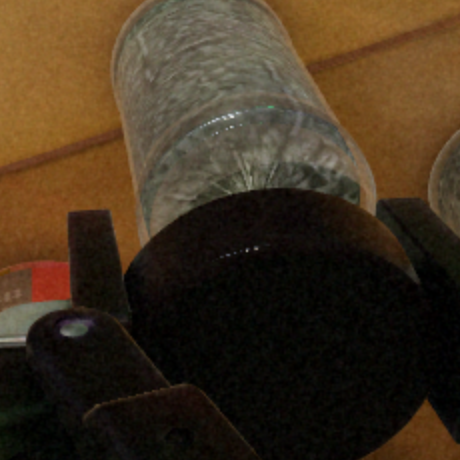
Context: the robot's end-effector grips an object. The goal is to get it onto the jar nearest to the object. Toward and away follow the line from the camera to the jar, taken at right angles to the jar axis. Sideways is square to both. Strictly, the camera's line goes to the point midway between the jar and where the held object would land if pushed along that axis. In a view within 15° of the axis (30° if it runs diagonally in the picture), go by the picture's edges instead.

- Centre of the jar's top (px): (258,219)
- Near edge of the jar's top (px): (222,119)
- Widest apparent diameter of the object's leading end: 303 px
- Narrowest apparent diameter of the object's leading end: 230 px
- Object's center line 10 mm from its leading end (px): (277,359)
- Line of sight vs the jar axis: 34°
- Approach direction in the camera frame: [-0.05, -0.41, 0.91]
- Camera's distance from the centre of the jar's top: 19.5 cm
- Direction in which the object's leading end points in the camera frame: [-0.05, -0.47, 0.88]
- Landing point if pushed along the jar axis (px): (222,191)
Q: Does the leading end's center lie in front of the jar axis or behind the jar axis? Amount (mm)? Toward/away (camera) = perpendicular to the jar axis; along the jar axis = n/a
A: 8.2 mm in front
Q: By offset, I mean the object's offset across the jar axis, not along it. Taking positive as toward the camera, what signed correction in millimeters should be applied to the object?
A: -8.2 mm
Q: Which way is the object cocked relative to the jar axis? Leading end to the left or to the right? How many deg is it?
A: 1° right
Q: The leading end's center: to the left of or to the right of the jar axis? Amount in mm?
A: 4.5 mm left
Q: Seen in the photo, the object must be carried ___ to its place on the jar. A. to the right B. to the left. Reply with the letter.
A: A
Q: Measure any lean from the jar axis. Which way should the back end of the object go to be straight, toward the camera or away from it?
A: Toward the camera, by 4°.
